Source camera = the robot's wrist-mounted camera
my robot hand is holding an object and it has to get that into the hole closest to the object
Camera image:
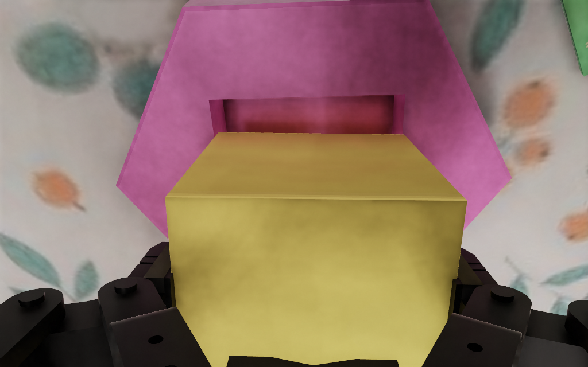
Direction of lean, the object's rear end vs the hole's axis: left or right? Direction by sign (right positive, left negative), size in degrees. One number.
0
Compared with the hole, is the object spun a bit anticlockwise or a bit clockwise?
clockwise
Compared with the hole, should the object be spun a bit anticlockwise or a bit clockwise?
anticlockwise
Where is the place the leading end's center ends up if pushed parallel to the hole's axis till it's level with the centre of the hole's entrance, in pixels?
(310,208)
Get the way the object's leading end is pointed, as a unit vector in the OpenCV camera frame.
[0.03, -0.32, 0.95]
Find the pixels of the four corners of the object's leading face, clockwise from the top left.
(217,132), (406,134), (392,302), (225,298)
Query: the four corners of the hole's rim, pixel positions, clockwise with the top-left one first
(208,99), (406,94), (393,251), (231,253)
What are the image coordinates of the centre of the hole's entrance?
(309,182)
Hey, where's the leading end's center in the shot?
(310,222)
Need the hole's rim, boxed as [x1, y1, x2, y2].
[208, 94, 406, 253]
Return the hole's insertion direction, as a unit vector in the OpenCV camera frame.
[0.04, -0.53, 0.84]
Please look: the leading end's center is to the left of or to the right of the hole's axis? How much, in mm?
1 mm right
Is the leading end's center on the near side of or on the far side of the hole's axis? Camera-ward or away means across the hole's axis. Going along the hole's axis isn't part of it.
Far side
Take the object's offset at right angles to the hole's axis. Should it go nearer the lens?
Yes
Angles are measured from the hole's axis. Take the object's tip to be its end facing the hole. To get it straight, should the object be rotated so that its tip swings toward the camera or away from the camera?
Toward the camera
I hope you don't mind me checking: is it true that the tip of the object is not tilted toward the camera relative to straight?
Yes
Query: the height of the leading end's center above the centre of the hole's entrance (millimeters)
9
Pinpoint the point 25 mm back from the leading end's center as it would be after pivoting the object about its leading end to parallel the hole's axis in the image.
(309,265)
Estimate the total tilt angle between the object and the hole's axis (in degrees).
14
